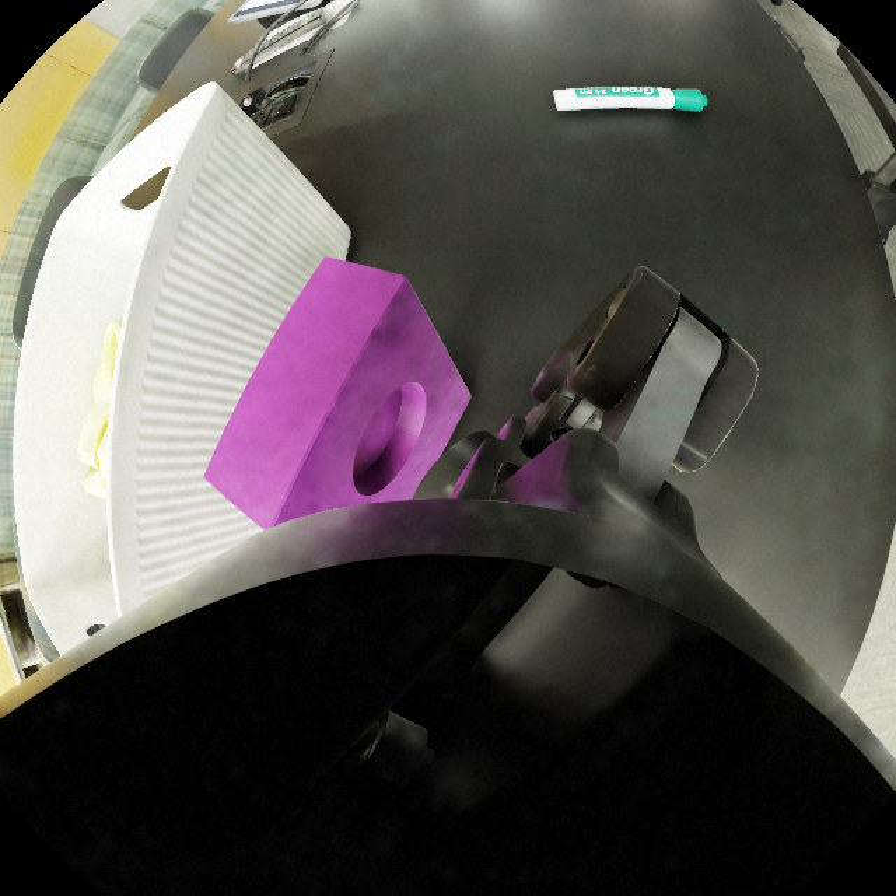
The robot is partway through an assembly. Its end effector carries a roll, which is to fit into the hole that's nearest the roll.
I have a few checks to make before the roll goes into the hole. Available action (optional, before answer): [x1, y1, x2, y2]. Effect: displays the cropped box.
[320, 340, 560, 580]
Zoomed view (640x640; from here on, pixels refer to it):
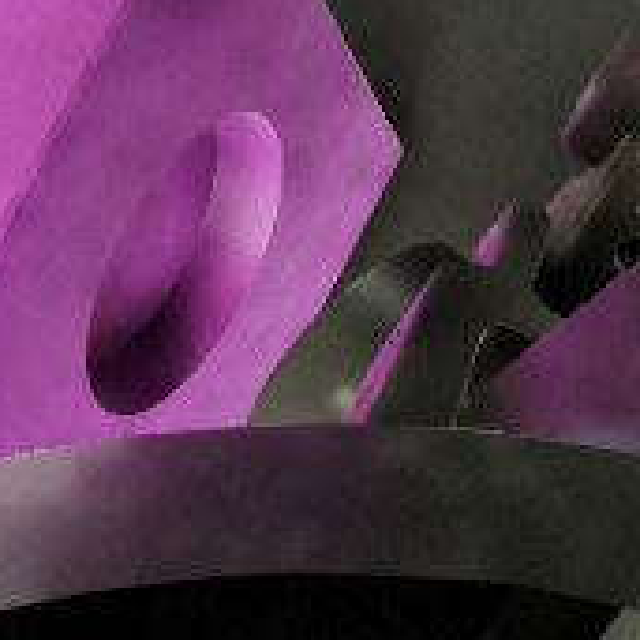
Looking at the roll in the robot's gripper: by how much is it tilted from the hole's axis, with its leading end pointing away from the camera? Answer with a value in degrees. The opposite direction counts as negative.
6.9
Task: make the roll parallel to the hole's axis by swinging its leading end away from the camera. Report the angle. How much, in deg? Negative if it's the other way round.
-6.9
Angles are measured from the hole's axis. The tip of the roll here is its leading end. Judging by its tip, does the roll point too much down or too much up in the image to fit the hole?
up
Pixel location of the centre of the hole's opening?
(192, 268)
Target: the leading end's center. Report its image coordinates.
(351, 367)
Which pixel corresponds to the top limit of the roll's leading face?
(450, 245)
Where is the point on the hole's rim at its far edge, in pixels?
(245, 297)
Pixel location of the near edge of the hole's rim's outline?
(121, 229)
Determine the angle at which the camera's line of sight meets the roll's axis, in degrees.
69.4°
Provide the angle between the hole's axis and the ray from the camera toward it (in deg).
65.3°
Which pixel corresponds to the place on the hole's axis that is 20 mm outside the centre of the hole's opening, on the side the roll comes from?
(299, 323)
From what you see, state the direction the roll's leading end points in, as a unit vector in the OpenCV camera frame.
[-0.70, -0.59, 0.41]
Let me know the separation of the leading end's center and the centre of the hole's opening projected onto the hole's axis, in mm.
30 mm
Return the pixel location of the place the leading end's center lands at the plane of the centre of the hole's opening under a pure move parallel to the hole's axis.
(189, 283)
